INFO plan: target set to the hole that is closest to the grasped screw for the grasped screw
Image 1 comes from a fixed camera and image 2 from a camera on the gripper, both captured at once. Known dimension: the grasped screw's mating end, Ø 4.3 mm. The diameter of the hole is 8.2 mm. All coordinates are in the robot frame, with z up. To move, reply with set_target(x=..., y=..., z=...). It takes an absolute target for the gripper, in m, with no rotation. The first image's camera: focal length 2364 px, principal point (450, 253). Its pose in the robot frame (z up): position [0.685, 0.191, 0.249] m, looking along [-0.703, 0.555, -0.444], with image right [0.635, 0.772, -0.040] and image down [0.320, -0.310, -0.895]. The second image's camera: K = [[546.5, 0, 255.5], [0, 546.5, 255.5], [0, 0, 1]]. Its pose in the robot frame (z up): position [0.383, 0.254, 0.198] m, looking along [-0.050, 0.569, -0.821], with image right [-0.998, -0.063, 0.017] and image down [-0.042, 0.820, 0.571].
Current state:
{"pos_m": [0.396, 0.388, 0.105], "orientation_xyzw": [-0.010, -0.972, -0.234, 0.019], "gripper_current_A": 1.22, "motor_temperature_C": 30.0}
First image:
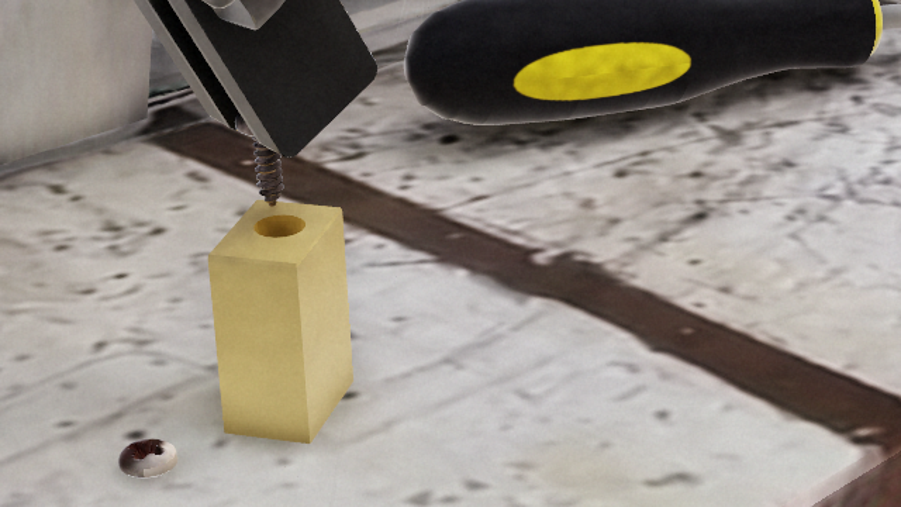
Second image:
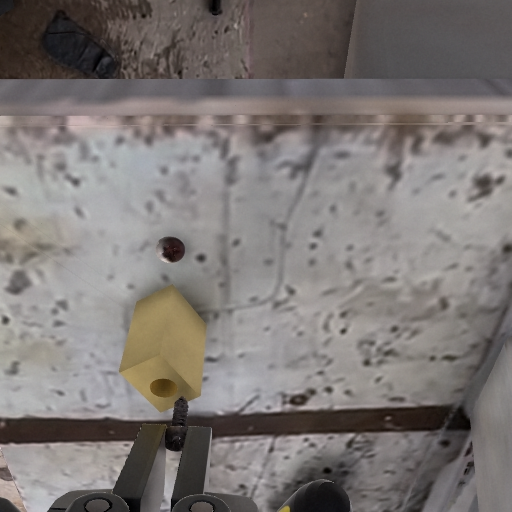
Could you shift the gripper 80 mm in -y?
set_target(x=0.396, y=0.308, z=0.105)
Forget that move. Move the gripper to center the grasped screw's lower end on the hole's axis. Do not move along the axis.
set_target(x=0.401, y=0.385, z=0.105)
